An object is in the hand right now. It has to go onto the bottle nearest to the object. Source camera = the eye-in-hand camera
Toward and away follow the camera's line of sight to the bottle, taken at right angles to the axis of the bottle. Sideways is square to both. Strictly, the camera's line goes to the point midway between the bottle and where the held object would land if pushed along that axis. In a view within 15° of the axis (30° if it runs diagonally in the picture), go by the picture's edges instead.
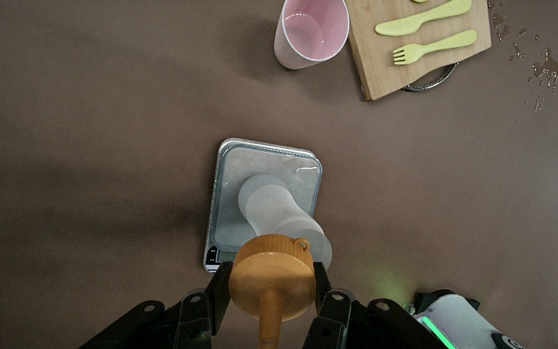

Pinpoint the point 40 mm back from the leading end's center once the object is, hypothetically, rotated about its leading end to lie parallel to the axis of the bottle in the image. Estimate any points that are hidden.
[291, 315]

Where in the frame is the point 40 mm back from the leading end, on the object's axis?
[270, 325]

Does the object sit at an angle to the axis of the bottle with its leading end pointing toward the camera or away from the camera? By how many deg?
0 degrees

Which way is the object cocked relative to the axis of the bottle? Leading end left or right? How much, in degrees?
right, 17 degrees

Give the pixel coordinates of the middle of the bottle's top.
[296, 249]

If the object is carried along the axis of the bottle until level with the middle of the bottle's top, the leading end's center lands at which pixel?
[267, 251]

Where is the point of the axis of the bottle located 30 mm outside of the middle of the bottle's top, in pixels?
[310, 273]

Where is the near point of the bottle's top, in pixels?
[283, 223]

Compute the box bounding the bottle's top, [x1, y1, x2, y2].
[264, 219, 325, 278]

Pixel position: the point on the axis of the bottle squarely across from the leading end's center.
[305, 265]

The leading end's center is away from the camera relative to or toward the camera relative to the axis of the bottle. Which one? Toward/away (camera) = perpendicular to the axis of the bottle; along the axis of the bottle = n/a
toward

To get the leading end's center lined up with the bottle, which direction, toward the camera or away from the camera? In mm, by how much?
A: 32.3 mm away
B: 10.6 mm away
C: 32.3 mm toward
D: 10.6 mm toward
B

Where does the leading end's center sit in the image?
[273, 268]

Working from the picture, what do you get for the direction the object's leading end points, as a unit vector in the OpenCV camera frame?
[0.02, -0.32, 0.95]

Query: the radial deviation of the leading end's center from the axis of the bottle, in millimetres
22.7 mm
